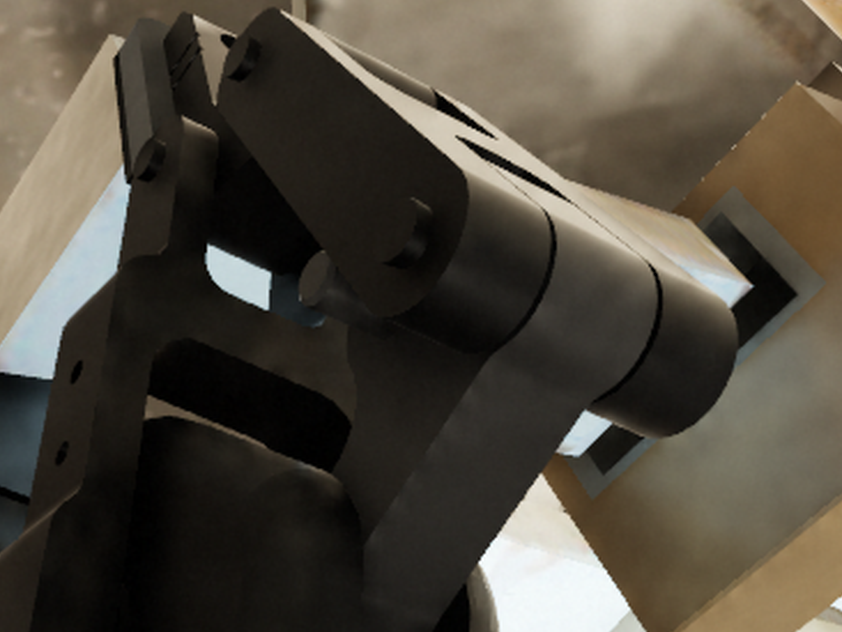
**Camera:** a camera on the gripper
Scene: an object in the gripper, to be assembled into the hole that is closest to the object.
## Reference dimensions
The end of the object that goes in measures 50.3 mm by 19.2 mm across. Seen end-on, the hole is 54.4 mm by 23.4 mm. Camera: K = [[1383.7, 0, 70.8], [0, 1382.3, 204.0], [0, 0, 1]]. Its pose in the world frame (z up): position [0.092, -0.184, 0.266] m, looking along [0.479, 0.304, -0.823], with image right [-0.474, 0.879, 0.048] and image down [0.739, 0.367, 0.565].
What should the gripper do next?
Move the object 4.2 mm toward the viewer. Then guide it straight in.

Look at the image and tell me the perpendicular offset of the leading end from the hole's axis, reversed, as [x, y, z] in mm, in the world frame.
[-2.4, 1.0, 3.3]

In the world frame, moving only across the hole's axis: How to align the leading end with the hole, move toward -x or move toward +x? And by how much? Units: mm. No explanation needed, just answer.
2.4 mm -x

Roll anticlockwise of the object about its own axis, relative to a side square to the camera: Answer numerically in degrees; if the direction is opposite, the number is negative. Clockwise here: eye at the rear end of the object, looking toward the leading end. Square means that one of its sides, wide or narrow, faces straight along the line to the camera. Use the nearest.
-35

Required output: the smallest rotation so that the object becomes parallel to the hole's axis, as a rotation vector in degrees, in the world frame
[0, 0, 1]
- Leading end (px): [633, 340]
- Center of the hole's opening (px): [661, 346]
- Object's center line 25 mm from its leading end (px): [557, 322]
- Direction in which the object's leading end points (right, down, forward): [0.82, 0.19, 0.55]

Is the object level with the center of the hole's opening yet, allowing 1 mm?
No
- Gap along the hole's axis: 3.2 mm
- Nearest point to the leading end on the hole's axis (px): [651, 344]
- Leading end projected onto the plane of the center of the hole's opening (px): [643, 342]
